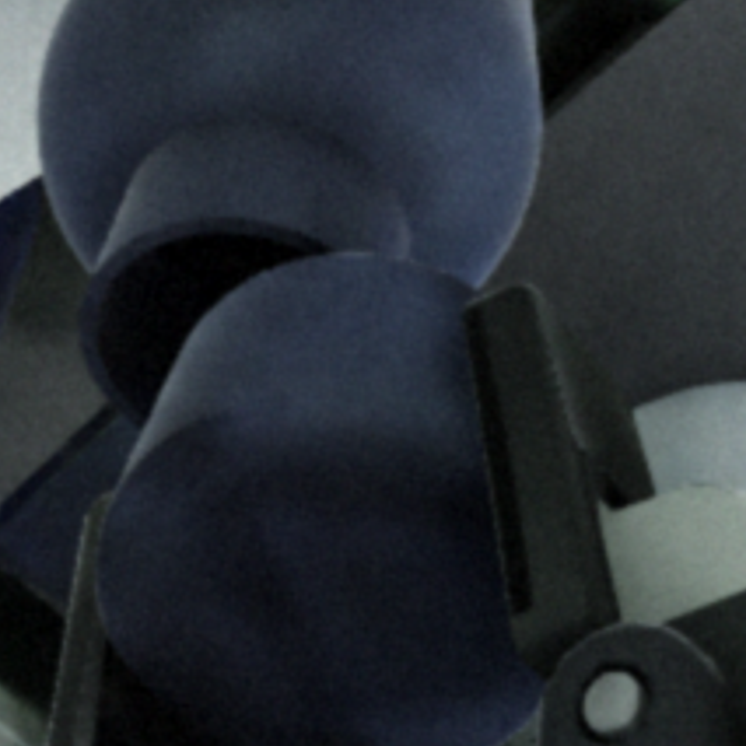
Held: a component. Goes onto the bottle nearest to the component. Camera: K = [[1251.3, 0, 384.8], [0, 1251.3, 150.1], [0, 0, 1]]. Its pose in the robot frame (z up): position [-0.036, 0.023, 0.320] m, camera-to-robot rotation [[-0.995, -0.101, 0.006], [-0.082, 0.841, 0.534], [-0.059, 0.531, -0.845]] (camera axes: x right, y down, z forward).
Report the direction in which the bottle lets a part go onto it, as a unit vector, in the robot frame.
[0.00, 0.00, -1.00]
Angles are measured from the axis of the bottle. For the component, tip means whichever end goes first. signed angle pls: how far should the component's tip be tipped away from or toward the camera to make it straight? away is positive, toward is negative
-9°
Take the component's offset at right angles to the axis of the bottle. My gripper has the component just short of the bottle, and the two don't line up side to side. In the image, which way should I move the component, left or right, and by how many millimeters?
Left, 15.1 mm
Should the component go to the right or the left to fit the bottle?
It should go to the left.
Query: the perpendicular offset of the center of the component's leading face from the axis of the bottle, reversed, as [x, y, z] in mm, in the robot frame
[15.1, -0.5, 0.0]
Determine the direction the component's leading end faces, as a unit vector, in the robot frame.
[-0.05, 0.16, -0.99]
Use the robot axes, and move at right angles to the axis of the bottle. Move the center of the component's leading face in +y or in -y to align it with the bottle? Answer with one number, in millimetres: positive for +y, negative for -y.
-0.5
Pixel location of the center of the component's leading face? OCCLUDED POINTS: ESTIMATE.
[366, 426]
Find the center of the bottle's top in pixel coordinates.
[238, 349]
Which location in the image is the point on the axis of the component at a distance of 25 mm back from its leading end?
[334, 592]
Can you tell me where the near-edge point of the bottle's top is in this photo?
[255, 218]
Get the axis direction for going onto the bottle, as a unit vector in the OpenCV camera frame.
[0.06, -0.53, 0.85]
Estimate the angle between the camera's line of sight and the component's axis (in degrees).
35°
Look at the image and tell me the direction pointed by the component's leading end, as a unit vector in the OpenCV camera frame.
[0.10, -0.38, 0.92]
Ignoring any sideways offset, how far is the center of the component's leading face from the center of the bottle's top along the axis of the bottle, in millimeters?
9.5 mm
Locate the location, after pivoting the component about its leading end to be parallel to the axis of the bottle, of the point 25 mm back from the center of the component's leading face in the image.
[345, 627]
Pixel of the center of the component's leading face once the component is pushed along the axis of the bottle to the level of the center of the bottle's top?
[372, 366]
